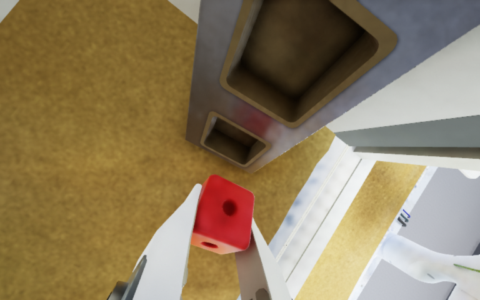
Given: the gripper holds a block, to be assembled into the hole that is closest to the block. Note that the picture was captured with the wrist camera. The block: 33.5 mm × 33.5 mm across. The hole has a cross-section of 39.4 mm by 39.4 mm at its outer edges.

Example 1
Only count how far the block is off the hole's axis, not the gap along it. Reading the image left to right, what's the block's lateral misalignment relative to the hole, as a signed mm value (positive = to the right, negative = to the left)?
+9.1 mm
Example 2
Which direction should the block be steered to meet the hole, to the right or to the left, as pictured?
It should be steered to the left.
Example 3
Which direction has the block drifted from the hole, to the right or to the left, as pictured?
It has drifted to the right.
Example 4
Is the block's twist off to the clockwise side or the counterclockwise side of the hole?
clockwise
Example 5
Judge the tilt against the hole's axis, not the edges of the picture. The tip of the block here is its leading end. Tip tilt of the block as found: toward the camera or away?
As found, the tip is tilted 12.9° away from the camera.
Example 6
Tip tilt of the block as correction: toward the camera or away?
As correction, the tip should be tilted 12.9° toward the camera.
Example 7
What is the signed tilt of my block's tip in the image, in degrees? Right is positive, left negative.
-5.4°
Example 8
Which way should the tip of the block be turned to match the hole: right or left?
Right
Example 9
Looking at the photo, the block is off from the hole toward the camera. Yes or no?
No
